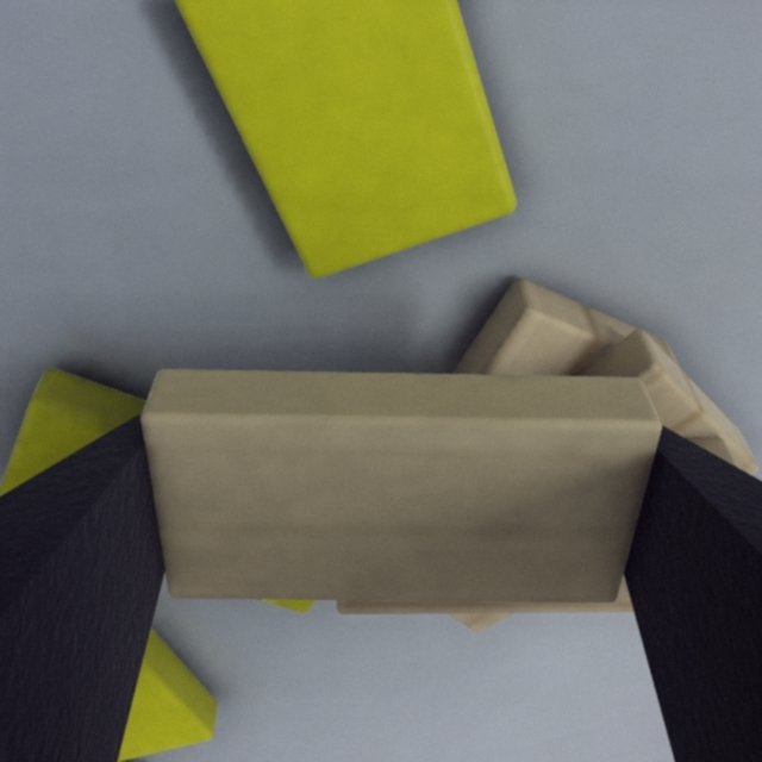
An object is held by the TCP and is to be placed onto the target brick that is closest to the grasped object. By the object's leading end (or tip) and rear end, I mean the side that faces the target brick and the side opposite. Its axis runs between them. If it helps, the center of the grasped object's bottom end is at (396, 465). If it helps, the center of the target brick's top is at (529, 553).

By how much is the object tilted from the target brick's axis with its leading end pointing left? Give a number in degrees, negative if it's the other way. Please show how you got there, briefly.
Leading end at (396, 465)
10 mm back along its center line: (399, 547)
If it were straight, that would be at (401, 552)
The difference has a component of 0.6 px left
At about 12.6 px/mm, that's 0.6 / 12.6 = 0.0 mm
Its rear end leans asin(0.0 / 10) = 0° that way
Answer: 0

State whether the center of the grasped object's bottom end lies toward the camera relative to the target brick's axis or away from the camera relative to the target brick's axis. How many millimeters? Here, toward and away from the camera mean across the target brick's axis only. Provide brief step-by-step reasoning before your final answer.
Leading end at (396, 465), target brick at (529, 553)
Gap along the axis ≈ 3.2 mm
Pushed straight on, it lands at (395, 441)
Its miss has a component of 128.2 px toward the camera
Scale that way ≈ 7.25 px/mm
Offset = 128.2 / 7.25 = 17.7 mm
Answer: 17.7 mm toward

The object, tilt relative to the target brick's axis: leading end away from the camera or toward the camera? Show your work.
Leading end at (396, 465)
10 mm back along its center line: (399, 547)
If it were straight, that would be at (401, 552)
The difference has a component of 5.1 px toward the camera
At about 8.57 px/mm, that's 5.1 / 8.57 = 0.6 mm
Its rear end leans asin(0.6 / 10) = 3° that way, so its leading end points away from the camera
Answer: away

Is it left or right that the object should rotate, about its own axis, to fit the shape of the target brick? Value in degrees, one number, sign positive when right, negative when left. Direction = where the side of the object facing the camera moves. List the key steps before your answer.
Across its leading end, its midline runs from (170, 462) to (619, 468)
Matched to the target brick, that would run from (170, 463) to (620, 467)
So it's rolled about 0°
Answer: 0

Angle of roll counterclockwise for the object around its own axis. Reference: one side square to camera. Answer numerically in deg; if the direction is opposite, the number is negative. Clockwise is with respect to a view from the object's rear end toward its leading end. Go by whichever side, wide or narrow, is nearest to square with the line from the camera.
-4
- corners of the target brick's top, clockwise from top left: (332, 481), (751, 480), (698, 615), (335, 618)
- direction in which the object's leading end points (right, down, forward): [-0.01, -0.56, 0.83]
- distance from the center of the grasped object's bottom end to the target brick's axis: 21.0 mm
